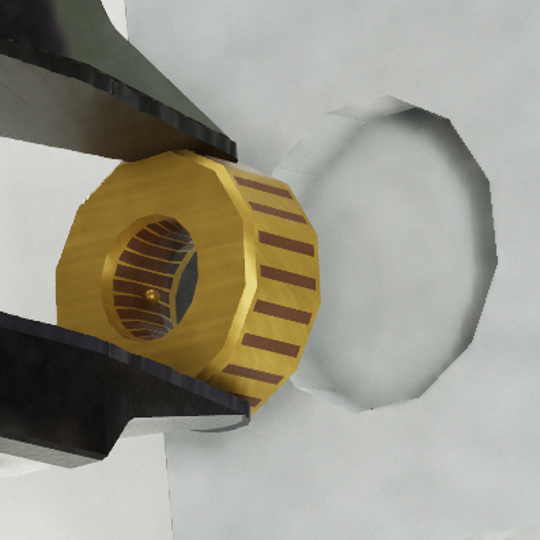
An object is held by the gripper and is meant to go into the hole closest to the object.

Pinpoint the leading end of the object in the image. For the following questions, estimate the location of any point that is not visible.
(223, 296)

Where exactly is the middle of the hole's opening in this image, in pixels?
(371, 253)

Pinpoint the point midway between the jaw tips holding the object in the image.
(239, 291)

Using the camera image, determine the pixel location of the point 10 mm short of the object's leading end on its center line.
(161, 281)

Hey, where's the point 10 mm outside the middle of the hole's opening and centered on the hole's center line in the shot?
(311, 244)

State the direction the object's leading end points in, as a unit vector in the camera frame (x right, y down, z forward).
[0.59, 0.19, 0.78]

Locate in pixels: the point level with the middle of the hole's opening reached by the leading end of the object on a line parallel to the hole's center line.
(261, 302)

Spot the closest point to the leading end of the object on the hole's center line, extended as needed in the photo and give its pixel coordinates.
(333, 247)

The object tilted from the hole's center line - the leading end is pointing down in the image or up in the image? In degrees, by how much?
down, 4°

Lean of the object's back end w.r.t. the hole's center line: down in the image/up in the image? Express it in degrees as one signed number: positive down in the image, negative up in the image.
-4

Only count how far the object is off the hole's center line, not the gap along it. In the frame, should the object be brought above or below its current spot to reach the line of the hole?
Above

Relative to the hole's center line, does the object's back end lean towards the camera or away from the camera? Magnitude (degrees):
away, 1°

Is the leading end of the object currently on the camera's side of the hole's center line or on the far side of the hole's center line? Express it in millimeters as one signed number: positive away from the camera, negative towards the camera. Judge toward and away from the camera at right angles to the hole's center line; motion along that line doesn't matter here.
14.1

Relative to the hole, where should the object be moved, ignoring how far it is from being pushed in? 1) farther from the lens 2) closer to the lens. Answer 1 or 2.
2

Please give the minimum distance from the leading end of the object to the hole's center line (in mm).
15.7 mm
